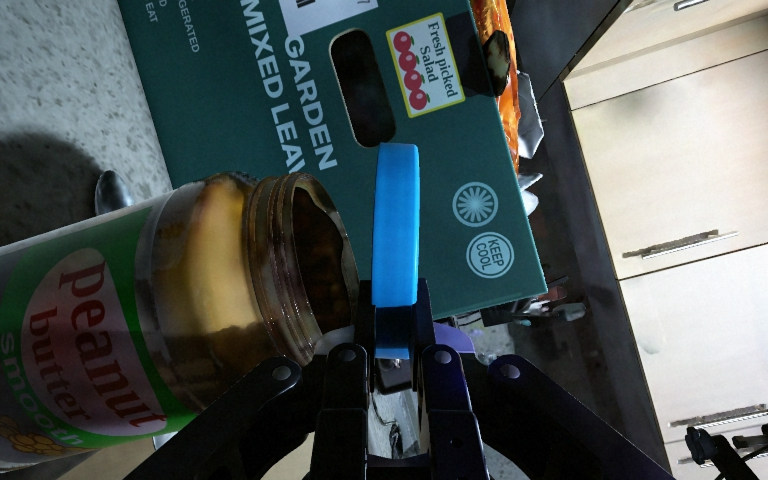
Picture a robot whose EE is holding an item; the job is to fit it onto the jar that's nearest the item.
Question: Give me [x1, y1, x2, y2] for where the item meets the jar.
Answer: [170, 90, 540, 460]
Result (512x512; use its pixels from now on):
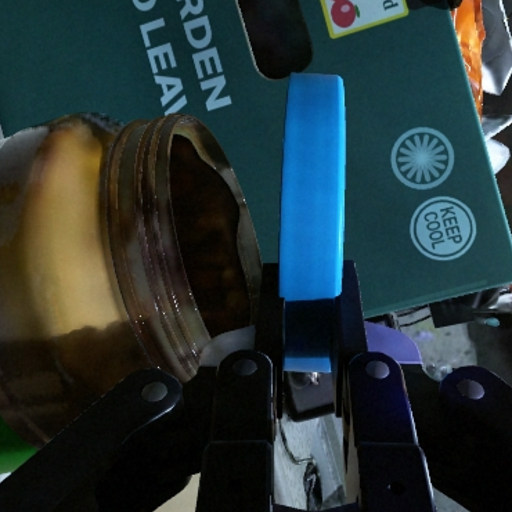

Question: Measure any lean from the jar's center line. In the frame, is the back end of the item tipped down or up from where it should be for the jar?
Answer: down

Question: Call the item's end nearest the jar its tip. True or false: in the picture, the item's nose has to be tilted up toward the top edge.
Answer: False

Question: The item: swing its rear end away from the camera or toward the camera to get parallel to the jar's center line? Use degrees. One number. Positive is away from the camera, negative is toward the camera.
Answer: -7.2

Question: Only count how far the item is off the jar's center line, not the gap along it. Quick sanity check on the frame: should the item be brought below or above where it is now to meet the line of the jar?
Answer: Below

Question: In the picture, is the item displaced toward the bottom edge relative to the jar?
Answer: No

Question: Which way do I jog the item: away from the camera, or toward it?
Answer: toward

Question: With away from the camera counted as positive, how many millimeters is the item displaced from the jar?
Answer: 10.6 mm
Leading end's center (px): [287, 220]
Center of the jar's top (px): [226, 243]
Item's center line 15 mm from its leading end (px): [333, 221]
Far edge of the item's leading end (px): [292, 215]
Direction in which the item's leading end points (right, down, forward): [-1.00, -0.03, 0.03]
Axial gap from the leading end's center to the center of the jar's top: 18.9 mm
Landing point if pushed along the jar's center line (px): [233, 235]
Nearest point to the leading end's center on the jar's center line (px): [283, 227]
